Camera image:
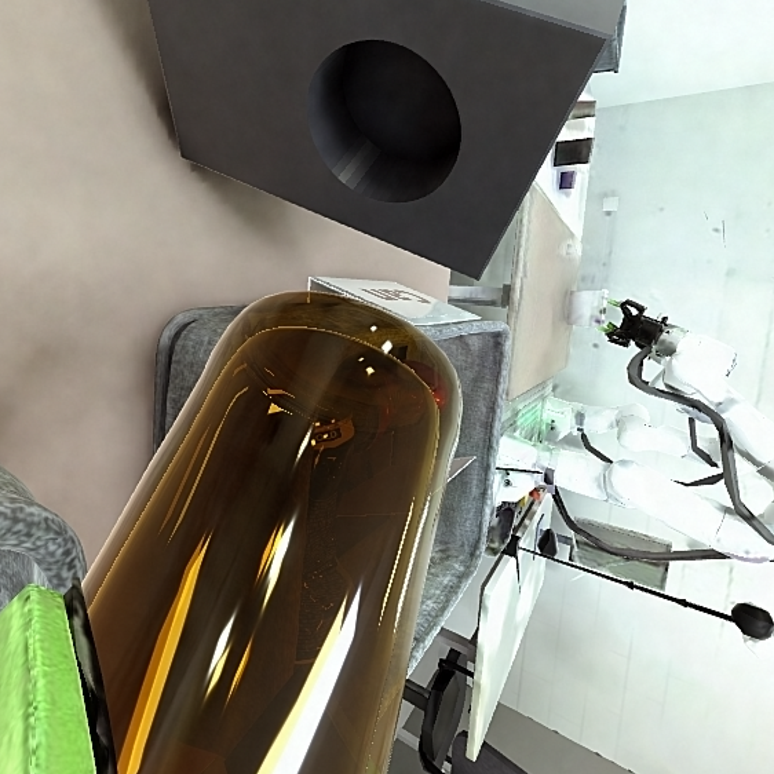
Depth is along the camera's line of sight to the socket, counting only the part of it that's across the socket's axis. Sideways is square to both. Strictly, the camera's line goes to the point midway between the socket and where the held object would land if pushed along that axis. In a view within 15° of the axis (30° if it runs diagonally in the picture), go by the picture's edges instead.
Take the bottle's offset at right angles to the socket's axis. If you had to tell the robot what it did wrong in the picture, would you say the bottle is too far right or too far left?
I'd say it's too far right.

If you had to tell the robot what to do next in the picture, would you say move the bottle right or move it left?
I'd say move it left.

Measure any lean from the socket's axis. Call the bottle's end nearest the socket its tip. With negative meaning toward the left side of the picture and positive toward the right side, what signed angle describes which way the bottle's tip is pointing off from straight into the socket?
-7°

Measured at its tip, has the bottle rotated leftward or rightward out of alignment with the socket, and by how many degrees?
Leftward, 7°
